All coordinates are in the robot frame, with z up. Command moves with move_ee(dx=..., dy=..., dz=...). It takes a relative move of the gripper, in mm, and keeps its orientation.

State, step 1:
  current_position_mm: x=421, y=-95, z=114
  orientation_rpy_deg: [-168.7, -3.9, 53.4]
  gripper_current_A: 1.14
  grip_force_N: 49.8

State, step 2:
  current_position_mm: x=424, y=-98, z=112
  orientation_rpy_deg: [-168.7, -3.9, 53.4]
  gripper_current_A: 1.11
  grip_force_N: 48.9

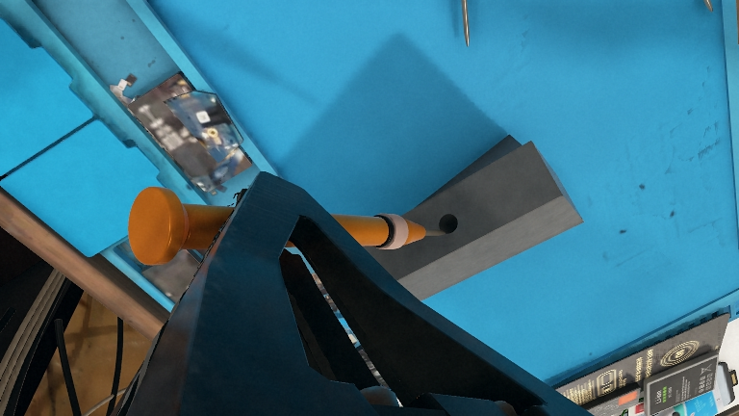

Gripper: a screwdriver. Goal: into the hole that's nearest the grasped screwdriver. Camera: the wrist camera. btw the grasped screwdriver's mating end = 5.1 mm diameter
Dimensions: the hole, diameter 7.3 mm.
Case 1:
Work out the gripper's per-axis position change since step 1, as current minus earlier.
x=3, y=-3, z=-2
